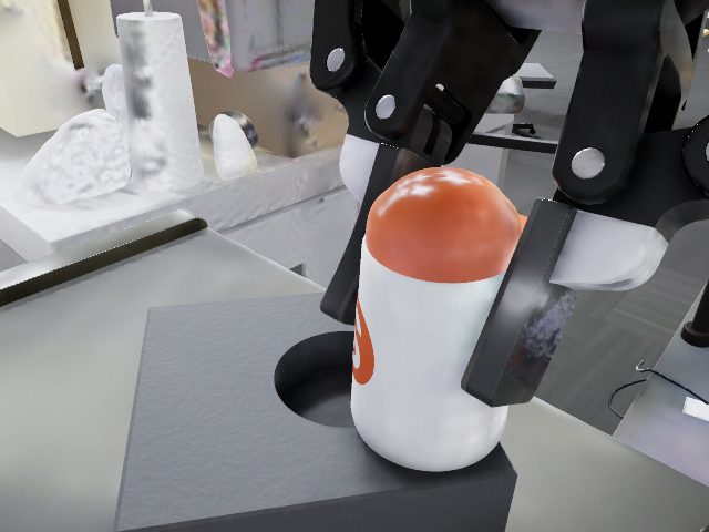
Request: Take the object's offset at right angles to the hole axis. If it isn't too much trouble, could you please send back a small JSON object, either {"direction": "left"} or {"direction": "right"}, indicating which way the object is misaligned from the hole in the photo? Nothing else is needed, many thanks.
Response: {"direction": "right"}
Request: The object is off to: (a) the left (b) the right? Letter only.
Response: b
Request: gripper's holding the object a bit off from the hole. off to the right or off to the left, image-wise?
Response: to the right
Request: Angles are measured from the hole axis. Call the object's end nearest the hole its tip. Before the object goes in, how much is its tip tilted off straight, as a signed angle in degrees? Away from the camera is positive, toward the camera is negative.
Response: +1.9°
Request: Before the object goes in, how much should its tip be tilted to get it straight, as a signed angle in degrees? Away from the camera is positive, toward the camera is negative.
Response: -1.9°
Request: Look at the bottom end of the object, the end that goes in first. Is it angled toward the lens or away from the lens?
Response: away
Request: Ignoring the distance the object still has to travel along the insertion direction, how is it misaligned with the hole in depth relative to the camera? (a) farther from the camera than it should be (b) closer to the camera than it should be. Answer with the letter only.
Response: b
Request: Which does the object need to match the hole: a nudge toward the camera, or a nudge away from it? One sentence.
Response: It needs a nudge away from the camera.
